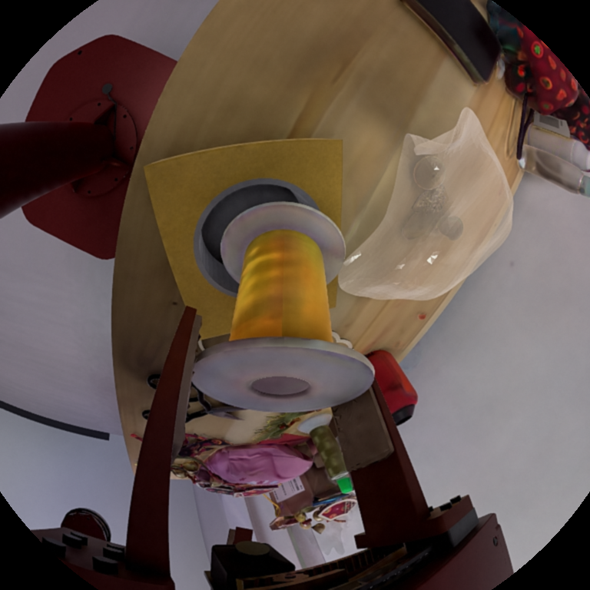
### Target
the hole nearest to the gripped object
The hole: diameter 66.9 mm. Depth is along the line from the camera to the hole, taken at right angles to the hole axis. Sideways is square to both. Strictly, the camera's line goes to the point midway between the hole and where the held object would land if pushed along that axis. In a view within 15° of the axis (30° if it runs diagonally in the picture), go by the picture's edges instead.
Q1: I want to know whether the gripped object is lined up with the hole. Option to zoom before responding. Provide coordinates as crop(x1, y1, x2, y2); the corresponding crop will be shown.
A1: crop(140, 90, 480, 430)
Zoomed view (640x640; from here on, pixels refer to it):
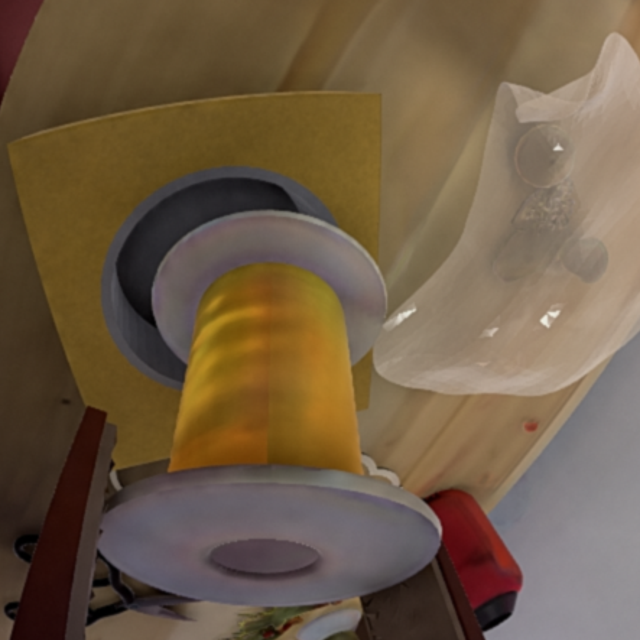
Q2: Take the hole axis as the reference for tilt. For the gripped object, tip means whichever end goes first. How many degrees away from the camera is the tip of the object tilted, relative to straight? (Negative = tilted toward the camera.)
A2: -6°
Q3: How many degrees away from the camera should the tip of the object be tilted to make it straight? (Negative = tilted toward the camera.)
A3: 6°
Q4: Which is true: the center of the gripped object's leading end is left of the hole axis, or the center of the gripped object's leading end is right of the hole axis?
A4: right
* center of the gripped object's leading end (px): (268, 311)
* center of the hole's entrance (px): (230, 292)
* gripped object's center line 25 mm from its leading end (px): (265, 384)
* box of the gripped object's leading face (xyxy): [153, 207, 386, 385]
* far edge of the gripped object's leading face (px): (308, 382)
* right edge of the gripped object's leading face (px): (384, 280)
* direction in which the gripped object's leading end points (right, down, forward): [-0.01, -0.76, 0.65]
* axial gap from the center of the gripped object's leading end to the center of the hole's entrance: 15 mm
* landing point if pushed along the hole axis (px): (254, 287)
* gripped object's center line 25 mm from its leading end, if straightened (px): (299, 362)
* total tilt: 22 degrees
